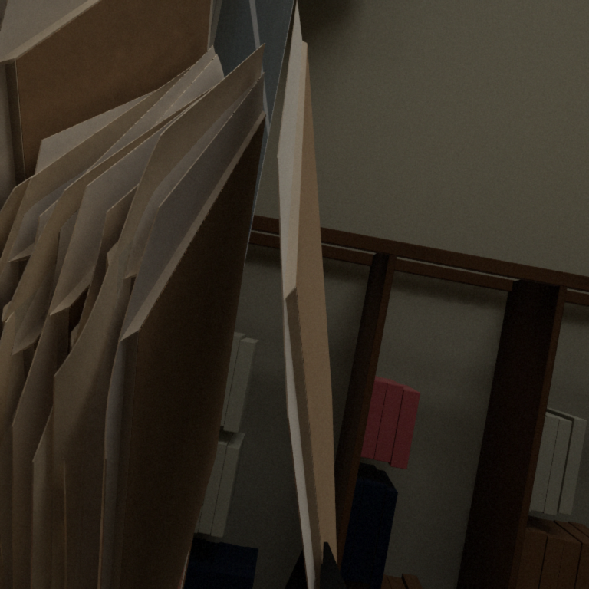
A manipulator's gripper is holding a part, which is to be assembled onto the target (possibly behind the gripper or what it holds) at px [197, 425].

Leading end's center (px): (315, 370)
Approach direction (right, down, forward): [-0.98, -0.18, 0.00]
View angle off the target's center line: 84°
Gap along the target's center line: 36.6 mm
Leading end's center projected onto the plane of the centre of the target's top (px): (211, 350)
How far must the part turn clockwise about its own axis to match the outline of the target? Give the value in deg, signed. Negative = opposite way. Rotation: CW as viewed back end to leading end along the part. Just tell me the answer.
6
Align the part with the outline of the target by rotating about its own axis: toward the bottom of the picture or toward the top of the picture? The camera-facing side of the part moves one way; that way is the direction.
Up
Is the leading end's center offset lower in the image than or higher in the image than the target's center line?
Higher
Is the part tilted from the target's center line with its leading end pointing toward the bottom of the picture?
Yes
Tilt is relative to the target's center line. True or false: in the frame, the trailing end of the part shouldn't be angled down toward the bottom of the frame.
False
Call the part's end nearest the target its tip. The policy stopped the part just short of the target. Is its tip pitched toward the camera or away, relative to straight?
Its tip is pitched away from the camera.
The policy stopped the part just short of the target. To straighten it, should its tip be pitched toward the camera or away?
Its tip should be pitched toward the camera.
